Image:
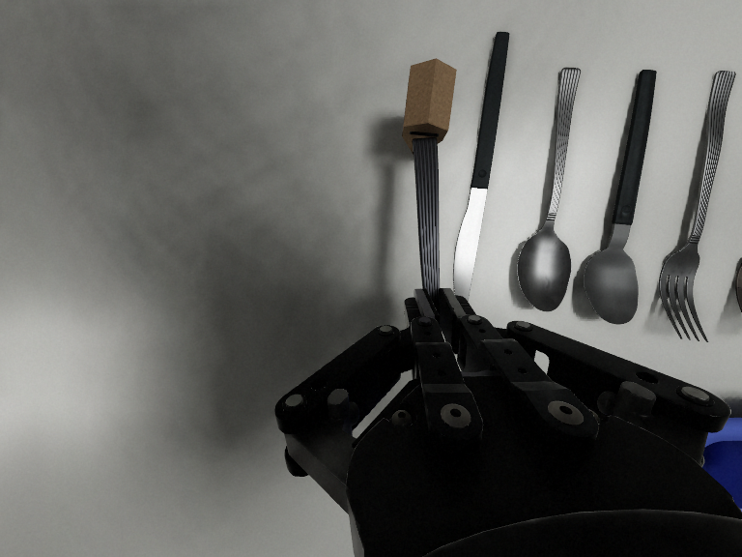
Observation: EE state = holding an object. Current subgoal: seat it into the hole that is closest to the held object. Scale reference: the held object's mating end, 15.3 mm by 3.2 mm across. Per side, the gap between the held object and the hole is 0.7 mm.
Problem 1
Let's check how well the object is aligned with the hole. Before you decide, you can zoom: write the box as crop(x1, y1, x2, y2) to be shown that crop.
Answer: crop(360, 100, 480, 220)
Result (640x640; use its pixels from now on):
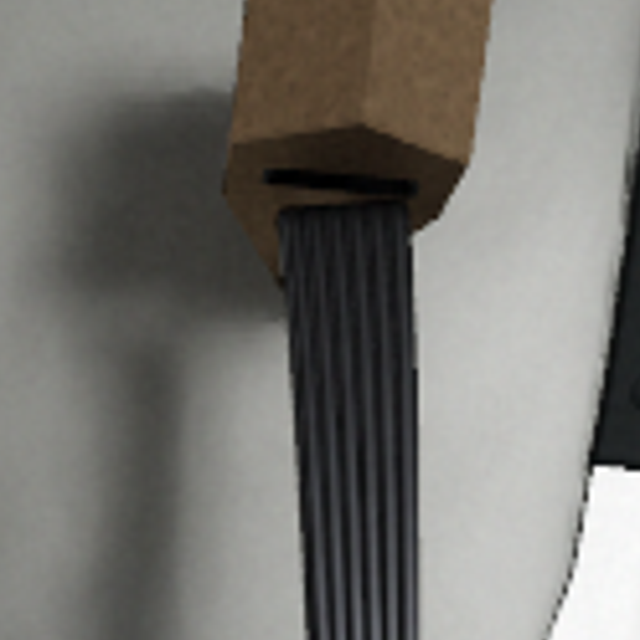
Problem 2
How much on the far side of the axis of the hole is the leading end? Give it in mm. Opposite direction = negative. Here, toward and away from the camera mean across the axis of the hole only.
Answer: -0.4
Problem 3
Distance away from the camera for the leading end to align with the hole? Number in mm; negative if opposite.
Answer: 0.4
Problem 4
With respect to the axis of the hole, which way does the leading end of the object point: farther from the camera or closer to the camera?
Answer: farther
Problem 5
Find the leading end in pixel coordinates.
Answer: (341, 203)
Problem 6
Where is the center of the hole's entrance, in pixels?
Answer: (340, 182)
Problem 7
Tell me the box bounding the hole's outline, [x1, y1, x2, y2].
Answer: [268, 169, 413, 196]
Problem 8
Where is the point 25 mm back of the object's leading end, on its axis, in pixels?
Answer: (350, 409)
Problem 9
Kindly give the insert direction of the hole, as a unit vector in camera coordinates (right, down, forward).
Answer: [0.11, -0.99, -0.11]
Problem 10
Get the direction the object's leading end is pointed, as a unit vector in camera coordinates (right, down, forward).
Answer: [-0.03, -1.00, 0.06]
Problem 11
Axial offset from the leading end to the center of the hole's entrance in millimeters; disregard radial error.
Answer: 2.4 mm
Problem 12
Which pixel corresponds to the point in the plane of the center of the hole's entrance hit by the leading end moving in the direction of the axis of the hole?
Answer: (344, 181)
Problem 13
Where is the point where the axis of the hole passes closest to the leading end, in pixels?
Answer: (337, 204)
